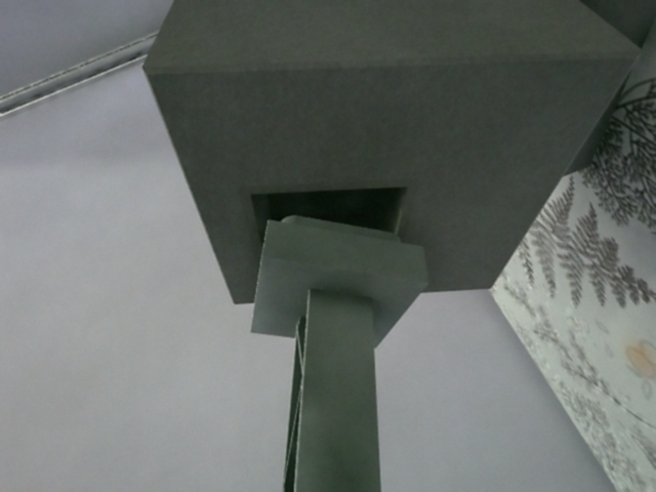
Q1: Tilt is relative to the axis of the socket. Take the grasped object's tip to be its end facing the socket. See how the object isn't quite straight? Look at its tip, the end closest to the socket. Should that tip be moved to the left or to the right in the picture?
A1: Left
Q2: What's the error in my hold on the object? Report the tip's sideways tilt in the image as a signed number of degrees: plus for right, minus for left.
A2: 6°
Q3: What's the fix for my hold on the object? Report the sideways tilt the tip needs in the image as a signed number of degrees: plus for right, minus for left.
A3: -6°
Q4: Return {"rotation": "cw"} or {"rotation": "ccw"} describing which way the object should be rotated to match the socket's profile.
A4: {"rotation": "ccw"}
